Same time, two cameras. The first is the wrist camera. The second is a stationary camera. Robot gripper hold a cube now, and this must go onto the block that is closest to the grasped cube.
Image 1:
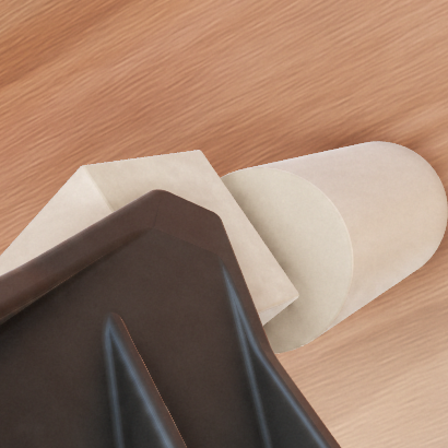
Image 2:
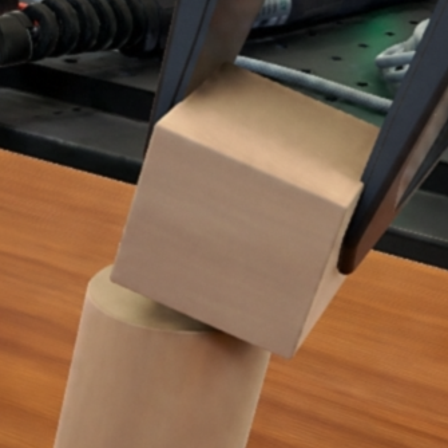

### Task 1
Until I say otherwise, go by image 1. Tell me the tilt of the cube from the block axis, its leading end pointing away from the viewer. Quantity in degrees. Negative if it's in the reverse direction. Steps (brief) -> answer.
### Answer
If it were straight, the cube would be seen about 22° from end-on
It's seen about 37° from end-on
Its back end leans 37 - 22 = 15° away from the viewer, so its leading end points toward the viewer
So: -15

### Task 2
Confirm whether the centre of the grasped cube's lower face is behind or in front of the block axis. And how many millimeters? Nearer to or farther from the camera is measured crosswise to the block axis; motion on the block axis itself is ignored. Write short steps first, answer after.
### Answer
Image 1: leading end at (192, 272), block at (260, 261)
Image 2: leading end at (231, 281), block at (187, 289)
Let g be the gap along the axis, d the offset away from image 1's camera, and s the offset downward in image 1
s ≈ -1.8 mm
In image 1 it looks 11.2 mm out along the axis: 0.3 g + 0.95 d + 0.02 s = 11.2
In image 2 it looks 1.6 mm out along the axis: 0.92 g - 0.25 d + 0.32 s = 1.6
Solving: g = 5.1 mm, d = 10.2 mm
So: 10.2 mm behind

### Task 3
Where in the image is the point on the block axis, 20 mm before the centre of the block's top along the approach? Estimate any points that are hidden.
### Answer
(221, 275)

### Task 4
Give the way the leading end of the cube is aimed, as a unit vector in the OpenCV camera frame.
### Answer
[0.53, -0.17, 0.83]

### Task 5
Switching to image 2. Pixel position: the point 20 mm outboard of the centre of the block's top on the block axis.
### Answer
(193, 172)

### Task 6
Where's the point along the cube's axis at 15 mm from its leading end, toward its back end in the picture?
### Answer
(258, 201)

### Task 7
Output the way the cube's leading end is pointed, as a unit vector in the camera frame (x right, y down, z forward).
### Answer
[-0.33, 0.82, 0.46]

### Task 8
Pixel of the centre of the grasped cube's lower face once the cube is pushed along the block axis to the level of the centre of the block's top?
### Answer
(229, 311)

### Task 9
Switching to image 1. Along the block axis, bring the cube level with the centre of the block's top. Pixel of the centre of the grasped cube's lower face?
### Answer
(203, 269)
